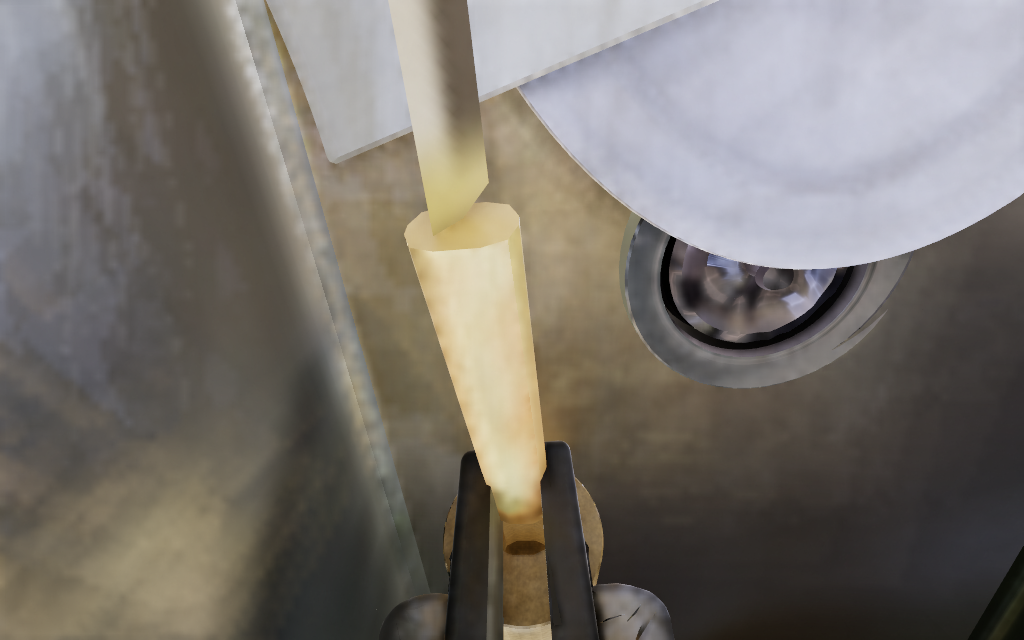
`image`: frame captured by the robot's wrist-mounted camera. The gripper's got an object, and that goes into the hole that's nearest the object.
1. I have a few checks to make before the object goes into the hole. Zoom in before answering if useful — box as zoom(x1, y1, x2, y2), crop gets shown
zoom(360, 300, 670, 610)
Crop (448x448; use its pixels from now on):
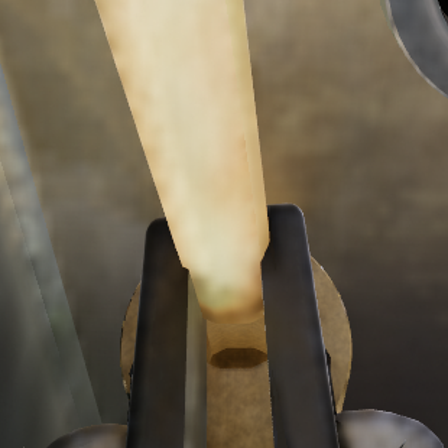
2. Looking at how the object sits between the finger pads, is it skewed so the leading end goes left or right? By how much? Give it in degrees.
1° left
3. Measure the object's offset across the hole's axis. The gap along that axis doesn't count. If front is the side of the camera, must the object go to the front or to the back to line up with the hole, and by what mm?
To the back, 3 mm.
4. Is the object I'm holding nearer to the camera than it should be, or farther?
It's nearer than it should be.
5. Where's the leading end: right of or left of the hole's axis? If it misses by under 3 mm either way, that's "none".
none
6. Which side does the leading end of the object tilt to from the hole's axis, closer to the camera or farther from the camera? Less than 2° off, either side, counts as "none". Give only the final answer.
none
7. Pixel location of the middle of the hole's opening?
(234, 333)
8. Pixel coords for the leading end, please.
(233, 290)
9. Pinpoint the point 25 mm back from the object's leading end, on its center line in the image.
(219, 205)
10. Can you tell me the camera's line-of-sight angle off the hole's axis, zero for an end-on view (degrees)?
20
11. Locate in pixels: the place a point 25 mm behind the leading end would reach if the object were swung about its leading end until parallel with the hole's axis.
(222, 208)
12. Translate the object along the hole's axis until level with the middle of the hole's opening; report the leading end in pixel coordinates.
(242, 351)
